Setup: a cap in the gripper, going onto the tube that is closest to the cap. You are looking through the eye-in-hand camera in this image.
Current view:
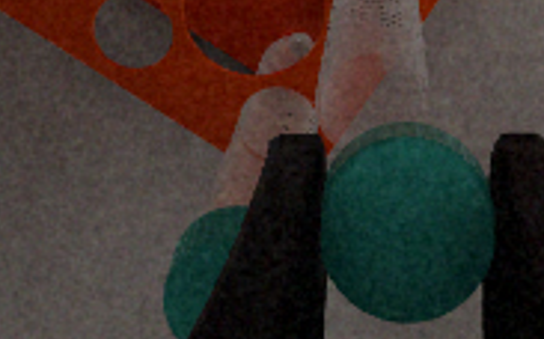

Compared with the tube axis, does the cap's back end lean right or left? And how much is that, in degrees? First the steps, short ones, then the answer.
Leading end at [405, 210]
10 mm back along its center line: [406, 229]
If it were straight, that would be at [406, 255]
The difference has a component of 0.5 px left
At about 8.94 px/mm, that's 0.5 / 8.94 = 0.1 mm
Its back end leans asin(0.1 / 10) = 1° that way, so its leading end points right
Final answer: left, 1 degree
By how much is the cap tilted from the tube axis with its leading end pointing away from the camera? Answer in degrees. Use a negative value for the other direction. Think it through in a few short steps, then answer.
If it were straight, the cap would be seen about 28° from end-on
It's seen about 12° from end-on
Its back end leans 28 - 12 = 16° toward the camera, so its leading end points away from the camera
Final answer: 16
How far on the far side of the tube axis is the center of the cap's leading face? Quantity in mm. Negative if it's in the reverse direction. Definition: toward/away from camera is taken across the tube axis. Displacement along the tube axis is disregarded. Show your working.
Leading end at [405, 210], tube at [372, 104]
Gap along the axis ≈ 24.7 mm
Pushed straight on, it lands at [403, 125]
Its miss has a component of 20.9 px away from the camera
Scale that way ≈ 6.51 px/mm
Offset = 20.9 / 6.51 = 3.2 mm
Final answer: 3.2
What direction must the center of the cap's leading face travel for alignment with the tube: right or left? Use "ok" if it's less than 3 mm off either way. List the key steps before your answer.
Leading end at [405, 210], tube at [372, 104]
Gap along the axis ≈ 24.7 mm
Pushed straight on, it lands at [403, 125]
Its miss has a component of 31.3 px right
Scale that way ≈ 6.85 px/mm
Offset = 31.3 / 6.85 = 4.6 mm
Final answer: left
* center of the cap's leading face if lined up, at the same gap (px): [368, 185]
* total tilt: 17 degrees
